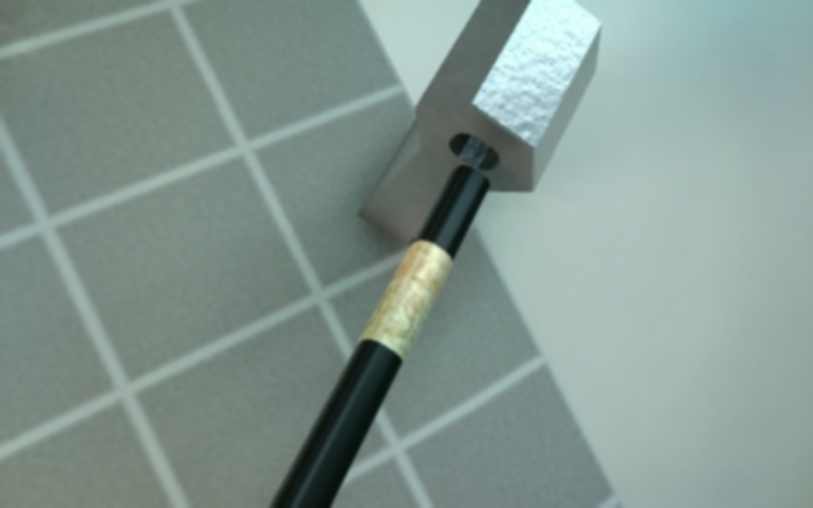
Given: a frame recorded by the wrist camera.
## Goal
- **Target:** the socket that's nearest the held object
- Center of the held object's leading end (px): (471, 178)
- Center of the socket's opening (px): (474, 152)
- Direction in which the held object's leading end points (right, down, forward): [0.40, -0.74, 0.53]
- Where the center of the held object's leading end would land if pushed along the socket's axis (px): (485, 153)

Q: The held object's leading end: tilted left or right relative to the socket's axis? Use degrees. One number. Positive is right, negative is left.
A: -1.1

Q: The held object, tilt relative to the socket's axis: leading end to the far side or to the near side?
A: Far side
